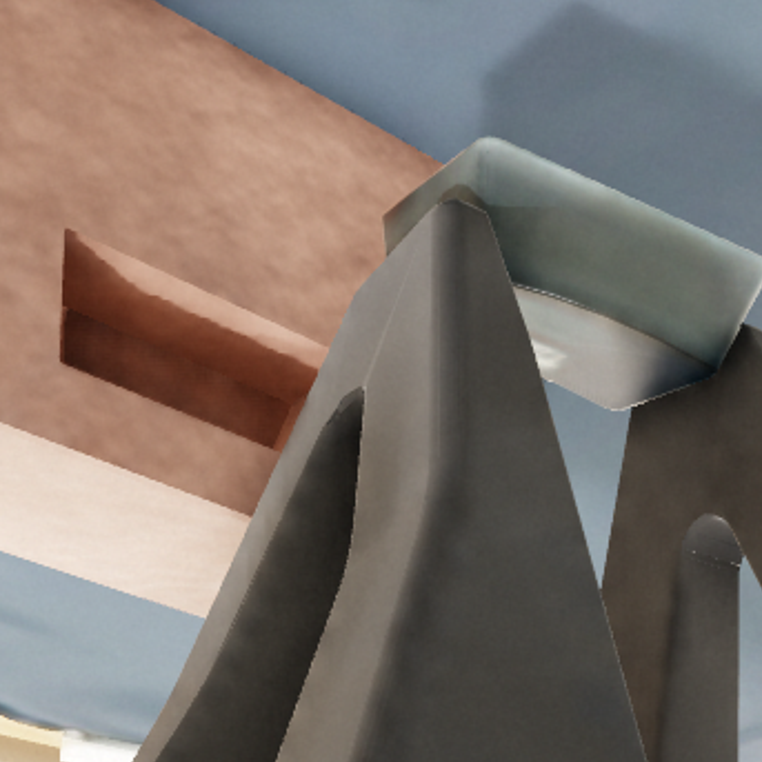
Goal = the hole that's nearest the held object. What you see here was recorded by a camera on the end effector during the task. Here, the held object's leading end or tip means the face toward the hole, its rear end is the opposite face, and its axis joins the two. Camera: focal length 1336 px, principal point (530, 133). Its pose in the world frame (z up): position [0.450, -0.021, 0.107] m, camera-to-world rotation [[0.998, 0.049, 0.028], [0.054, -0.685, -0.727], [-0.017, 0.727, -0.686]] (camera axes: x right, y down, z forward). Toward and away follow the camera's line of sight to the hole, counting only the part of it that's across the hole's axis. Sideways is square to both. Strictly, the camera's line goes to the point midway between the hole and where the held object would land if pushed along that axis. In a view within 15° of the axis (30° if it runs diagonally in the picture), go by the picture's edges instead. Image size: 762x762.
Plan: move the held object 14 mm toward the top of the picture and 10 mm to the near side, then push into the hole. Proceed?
No. Tilt the held object's rear end 13.0° to the far side, pivoting on its leading end. Then make that move, and slide it straight in.
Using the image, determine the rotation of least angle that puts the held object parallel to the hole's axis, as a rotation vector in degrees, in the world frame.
[-9, 7, -7]
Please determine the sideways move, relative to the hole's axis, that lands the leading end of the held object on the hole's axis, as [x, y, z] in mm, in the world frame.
[-13.1, 10.1, -0.6]
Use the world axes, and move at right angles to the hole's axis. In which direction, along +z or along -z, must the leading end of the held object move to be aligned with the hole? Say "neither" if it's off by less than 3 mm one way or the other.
neither
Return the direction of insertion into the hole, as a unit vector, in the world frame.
[-0.61, -0.79, 0.00]
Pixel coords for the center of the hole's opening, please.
(205, 354)
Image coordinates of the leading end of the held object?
(510, 323)
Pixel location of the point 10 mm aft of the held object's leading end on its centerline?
(576, 283)
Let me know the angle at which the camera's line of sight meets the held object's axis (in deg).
37.6°
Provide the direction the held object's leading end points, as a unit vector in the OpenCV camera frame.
[-0.53, 0.42, 0.73]
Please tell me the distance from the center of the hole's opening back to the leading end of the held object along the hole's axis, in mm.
22 mm
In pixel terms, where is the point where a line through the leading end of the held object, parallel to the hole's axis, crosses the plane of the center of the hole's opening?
(357, 426)
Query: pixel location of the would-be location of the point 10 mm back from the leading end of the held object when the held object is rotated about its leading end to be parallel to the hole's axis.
(590, 269)
